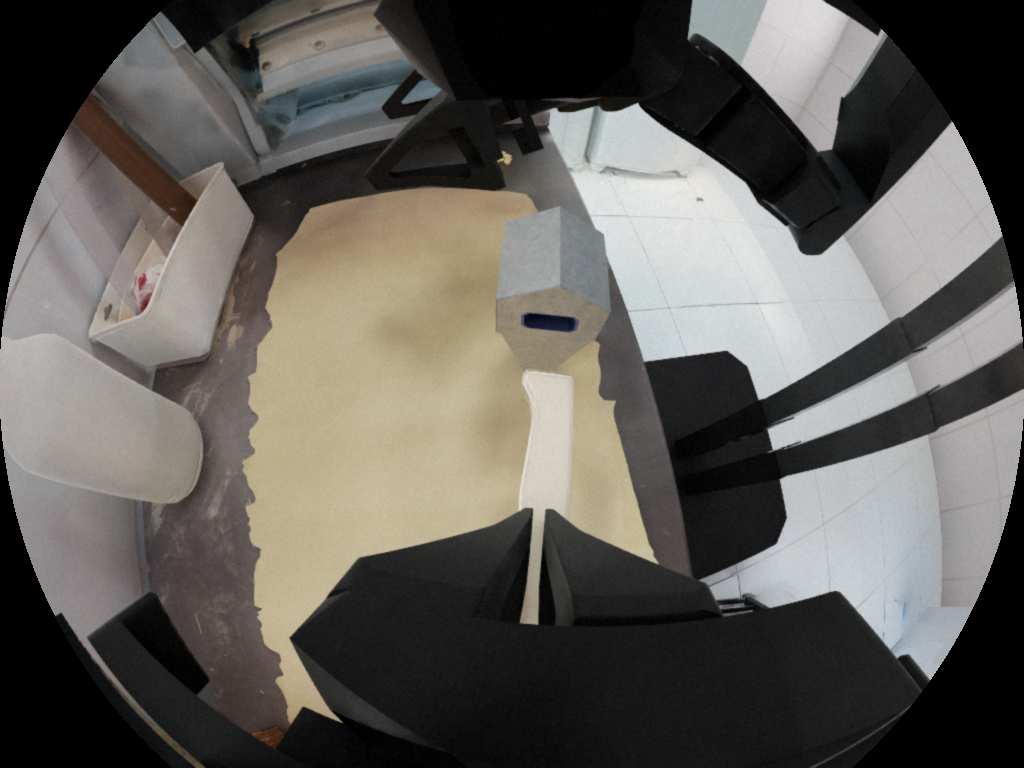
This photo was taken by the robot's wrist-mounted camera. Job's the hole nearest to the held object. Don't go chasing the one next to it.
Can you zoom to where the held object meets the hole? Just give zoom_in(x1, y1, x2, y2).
zoom_in(390, 250, 700, 560)
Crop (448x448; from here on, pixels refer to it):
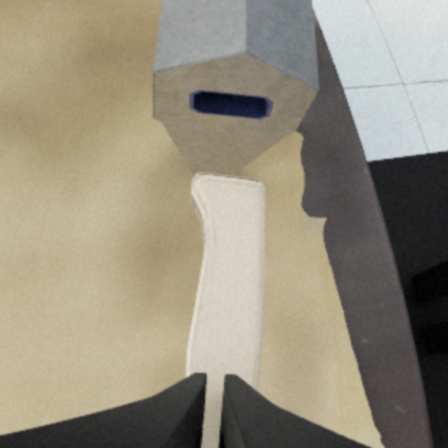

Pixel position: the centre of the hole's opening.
[230, 105]

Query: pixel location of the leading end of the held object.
[228, 180]

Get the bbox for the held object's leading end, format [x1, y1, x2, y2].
[194, 169, 262, 190]

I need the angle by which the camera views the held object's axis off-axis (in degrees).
61

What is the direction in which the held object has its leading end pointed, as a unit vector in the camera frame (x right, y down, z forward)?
[0.09, -0.89, 0.45]

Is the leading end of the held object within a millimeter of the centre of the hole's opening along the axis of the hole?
No

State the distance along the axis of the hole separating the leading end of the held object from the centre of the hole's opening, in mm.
26.5

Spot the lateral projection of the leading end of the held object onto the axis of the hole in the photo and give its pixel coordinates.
[227, 184]

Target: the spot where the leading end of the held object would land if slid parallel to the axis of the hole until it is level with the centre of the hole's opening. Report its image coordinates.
[231, 99]

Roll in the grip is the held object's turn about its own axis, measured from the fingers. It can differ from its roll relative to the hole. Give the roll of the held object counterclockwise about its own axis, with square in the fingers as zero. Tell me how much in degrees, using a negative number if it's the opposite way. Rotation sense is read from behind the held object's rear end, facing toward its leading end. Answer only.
-10

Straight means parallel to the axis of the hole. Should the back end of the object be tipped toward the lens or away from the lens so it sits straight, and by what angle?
Away from the lens, 7°

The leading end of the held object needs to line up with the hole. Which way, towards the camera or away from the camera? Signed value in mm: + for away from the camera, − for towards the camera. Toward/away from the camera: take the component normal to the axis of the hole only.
+3.3

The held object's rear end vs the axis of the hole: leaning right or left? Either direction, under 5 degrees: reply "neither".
neither
